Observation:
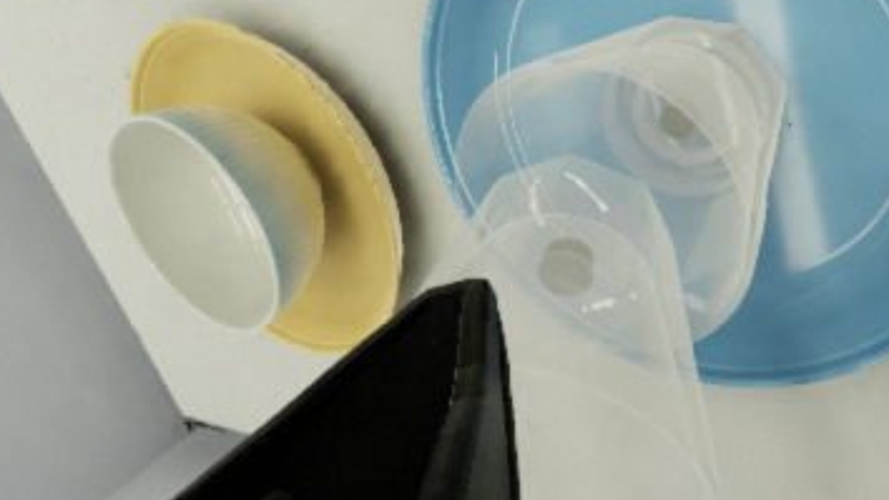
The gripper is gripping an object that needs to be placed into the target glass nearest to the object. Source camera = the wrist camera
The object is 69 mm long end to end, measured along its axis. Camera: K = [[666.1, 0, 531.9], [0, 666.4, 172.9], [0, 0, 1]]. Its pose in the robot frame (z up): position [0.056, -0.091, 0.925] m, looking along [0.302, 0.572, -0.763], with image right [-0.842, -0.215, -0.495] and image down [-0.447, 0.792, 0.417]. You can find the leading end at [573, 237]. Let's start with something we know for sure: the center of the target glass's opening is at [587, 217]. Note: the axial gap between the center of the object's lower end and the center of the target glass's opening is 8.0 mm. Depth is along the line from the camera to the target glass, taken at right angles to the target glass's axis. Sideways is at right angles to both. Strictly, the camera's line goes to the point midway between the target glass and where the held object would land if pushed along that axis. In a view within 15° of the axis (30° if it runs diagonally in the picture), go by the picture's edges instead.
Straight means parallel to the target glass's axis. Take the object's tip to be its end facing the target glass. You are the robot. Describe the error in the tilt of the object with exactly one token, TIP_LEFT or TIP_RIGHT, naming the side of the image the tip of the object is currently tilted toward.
TIP_LEFT
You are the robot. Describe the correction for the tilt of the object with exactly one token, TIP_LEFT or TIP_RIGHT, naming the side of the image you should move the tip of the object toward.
TIP_RIGHT
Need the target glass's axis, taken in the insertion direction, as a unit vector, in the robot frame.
[0.00, 0.00, -1.00]
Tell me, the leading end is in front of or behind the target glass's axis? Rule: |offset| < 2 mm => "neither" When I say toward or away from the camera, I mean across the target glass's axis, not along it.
neither
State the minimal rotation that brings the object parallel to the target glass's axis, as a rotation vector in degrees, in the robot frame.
[-2, 19, 0]
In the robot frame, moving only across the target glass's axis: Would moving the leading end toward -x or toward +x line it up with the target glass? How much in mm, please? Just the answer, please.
0.5 mm +x
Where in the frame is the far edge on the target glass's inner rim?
[516, 295]
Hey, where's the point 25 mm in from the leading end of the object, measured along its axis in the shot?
[557, 308]
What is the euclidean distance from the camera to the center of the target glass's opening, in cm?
16.7 cm
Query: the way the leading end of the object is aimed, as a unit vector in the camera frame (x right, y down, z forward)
[0.19, -0.52, 0.84]
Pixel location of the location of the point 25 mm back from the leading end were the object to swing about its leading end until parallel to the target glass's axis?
[521, 294]
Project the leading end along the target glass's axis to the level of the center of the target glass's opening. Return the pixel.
[588, 221]
